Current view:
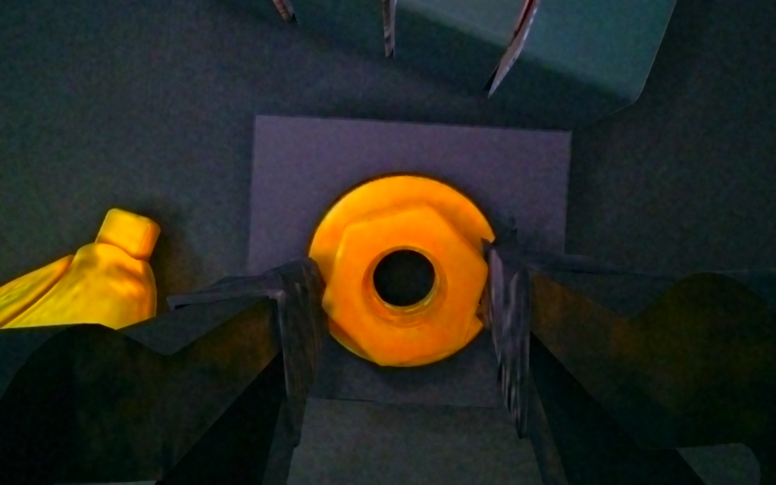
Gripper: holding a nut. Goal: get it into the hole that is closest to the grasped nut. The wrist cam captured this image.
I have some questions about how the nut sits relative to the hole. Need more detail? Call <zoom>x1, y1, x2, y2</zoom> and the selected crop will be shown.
<zoom>260, 70, 640, 450</zoom>
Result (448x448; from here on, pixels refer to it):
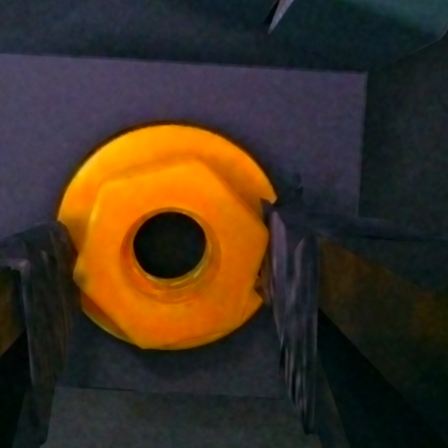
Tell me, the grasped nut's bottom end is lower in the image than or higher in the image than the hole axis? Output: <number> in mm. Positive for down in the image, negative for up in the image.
0.2
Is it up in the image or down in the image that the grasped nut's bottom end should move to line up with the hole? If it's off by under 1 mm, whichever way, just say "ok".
ok
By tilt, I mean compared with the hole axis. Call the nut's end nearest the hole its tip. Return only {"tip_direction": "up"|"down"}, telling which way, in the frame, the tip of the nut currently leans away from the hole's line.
{"tip_direction": "up"}
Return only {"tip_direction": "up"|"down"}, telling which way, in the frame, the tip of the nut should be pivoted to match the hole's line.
{"tip_direction": "down"}
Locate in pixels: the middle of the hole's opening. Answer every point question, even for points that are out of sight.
(168, 234)
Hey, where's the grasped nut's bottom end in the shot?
(169, 238)
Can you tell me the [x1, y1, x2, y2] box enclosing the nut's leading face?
[55, 124, 283, 347]
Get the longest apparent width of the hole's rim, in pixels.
228
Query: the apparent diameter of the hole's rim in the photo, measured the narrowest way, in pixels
225
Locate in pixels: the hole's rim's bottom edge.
(168, 347)
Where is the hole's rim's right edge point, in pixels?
(282, 234)
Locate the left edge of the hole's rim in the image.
(54, 234)
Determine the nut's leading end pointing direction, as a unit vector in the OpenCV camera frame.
[0.01, -0.15, 0.99]
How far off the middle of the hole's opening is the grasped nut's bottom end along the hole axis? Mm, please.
Hard to tell from nearly end-on: roughly 3 to 16 mm. A look from the side would help.
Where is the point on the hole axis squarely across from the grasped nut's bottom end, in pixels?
(168, 236)
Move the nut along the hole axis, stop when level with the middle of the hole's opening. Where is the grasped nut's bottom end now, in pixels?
(168, 235)
